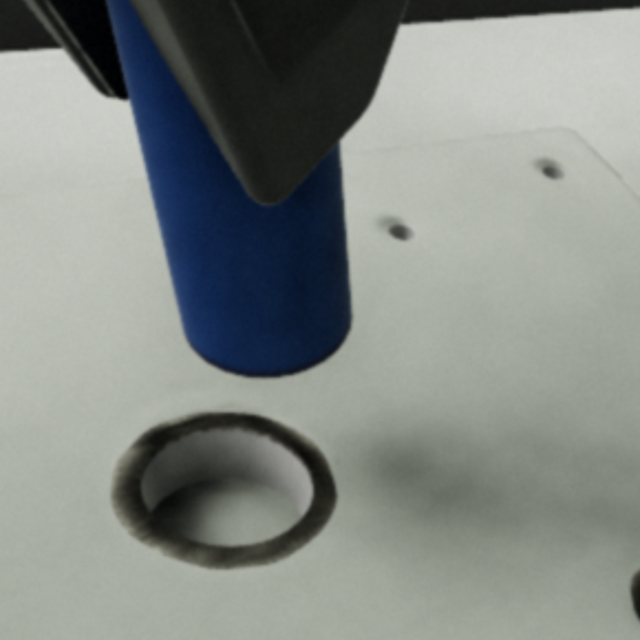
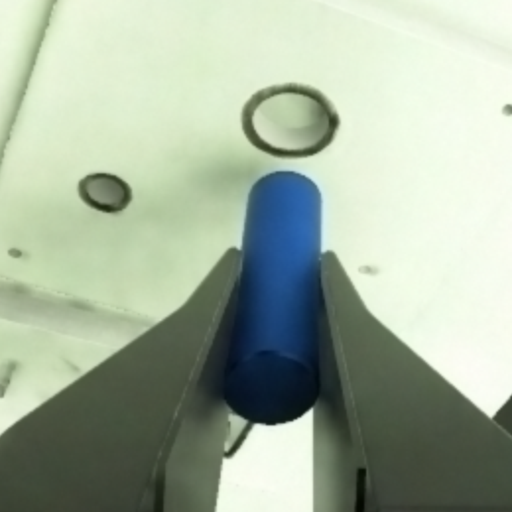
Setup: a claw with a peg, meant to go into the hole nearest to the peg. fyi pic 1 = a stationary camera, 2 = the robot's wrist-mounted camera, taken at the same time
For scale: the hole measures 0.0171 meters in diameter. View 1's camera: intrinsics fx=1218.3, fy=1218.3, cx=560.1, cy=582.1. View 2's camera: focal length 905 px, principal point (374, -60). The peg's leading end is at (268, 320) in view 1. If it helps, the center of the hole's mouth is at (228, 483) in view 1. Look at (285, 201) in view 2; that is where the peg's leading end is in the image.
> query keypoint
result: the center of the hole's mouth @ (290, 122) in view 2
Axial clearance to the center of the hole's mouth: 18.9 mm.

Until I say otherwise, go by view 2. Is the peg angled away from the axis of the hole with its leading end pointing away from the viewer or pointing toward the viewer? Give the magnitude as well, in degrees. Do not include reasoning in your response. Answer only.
Away, 10°
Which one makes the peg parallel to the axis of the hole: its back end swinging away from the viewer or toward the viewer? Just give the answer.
Away
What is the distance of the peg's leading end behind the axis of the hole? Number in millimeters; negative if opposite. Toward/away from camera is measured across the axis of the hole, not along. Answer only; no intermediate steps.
+4.8
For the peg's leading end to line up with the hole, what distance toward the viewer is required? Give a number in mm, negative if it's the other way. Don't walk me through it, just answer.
+4.8
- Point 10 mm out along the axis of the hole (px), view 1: (229, 412)
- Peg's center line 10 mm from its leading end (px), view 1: (256, 237)
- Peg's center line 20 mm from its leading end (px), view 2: (280, 265)
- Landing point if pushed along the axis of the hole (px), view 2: (290, 138)
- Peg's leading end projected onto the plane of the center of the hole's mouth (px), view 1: (262, 462)
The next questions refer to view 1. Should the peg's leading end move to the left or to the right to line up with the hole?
Left
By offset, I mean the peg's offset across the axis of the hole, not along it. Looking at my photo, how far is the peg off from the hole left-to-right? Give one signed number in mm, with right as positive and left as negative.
+3.4 mm
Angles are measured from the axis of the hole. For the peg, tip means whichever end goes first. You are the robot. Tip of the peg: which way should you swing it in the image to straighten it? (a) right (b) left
b
